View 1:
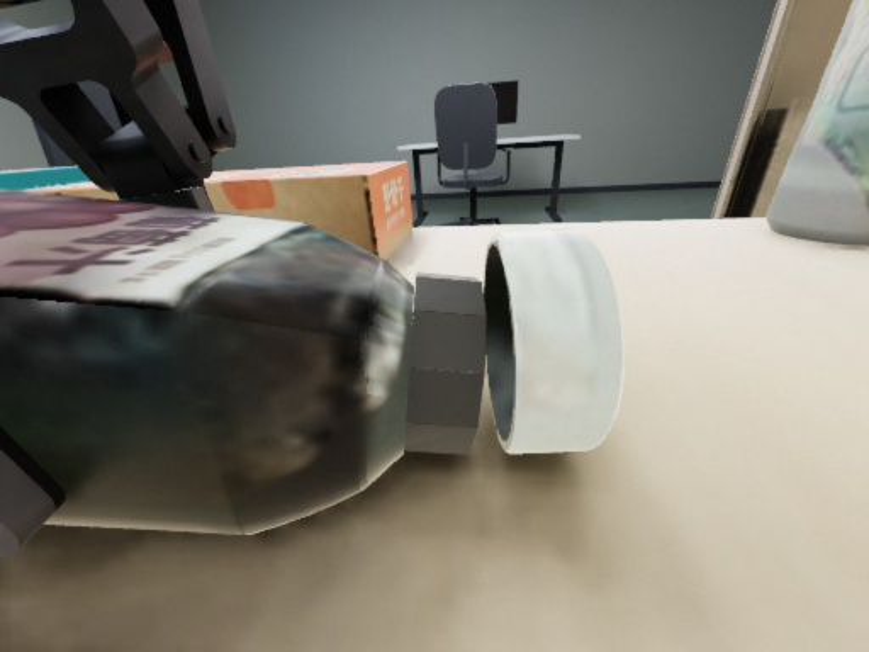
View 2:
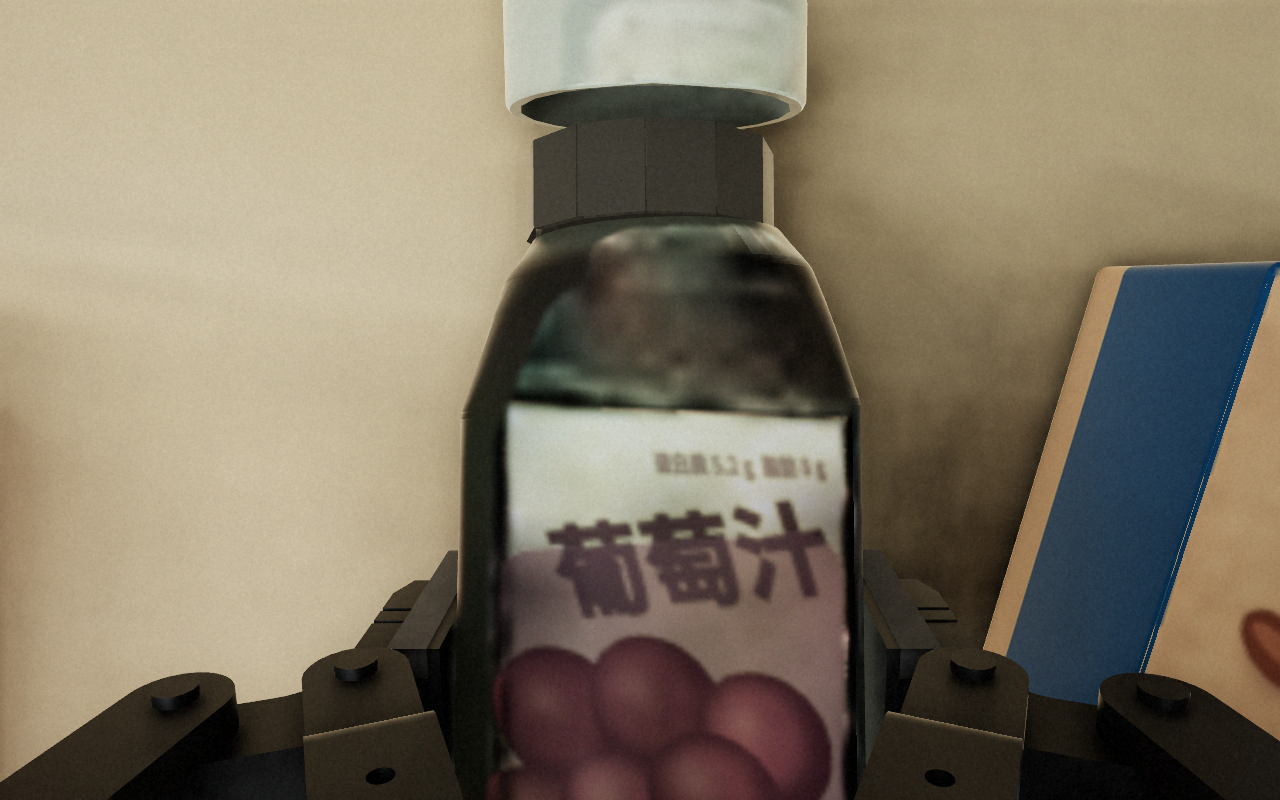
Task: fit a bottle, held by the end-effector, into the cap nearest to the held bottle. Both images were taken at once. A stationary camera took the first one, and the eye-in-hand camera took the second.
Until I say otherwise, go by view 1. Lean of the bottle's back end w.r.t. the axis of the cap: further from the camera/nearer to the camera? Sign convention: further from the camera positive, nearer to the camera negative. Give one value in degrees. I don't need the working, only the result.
-6
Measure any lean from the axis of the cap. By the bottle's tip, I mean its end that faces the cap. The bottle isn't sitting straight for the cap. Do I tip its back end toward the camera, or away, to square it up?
Away
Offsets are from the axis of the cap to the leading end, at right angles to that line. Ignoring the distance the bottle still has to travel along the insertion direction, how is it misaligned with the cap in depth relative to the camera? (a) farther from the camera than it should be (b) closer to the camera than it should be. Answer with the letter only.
a
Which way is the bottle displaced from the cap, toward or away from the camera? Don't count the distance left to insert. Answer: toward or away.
away
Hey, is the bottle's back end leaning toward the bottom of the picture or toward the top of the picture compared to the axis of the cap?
up
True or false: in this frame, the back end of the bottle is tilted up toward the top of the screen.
True
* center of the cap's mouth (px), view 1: (496, 341)
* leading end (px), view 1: (468, 363)
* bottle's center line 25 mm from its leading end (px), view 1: (350, 354)
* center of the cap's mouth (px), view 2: (655, 111)
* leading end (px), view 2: (649, 156)
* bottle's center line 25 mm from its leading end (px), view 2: (651, 320)
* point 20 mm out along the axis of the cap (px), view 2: (654, 251)
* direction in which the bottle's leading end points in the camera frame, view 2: [-0.01, -1.00, 0.03]
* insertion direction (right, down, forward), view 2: [0.00, -0.99, -0.13]
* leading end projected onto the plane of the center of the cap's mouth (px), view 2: (649, 118)
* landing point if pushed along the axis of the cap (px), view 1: (494, 362)
